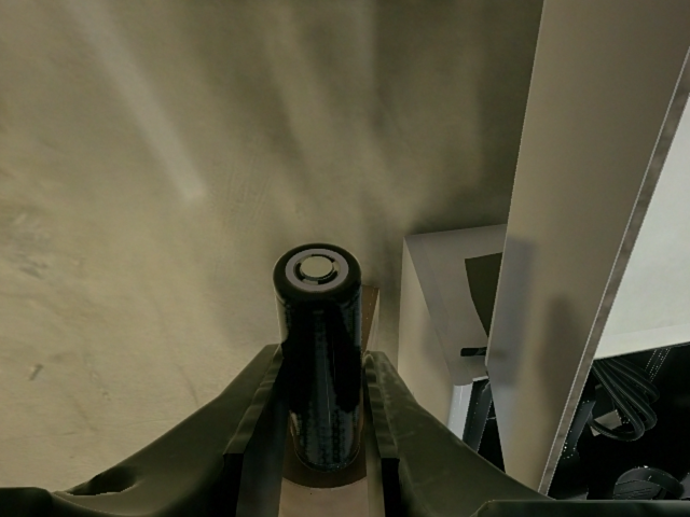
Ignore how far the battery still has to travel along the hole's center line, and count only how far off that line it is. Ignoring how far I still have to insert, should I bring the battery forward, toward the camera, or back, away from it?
I should bring it back.

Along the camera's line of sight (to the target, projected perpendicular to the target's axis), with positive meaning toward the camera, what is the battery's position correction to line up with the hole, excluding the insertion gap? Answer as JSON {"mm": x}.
{"mm": -9.0}

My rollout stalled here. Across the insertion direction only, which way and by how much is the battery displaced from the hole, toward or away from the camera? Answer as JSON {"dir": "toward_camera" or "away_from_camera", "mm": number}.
{"dir": "toward_camera", "mm": 9.0}
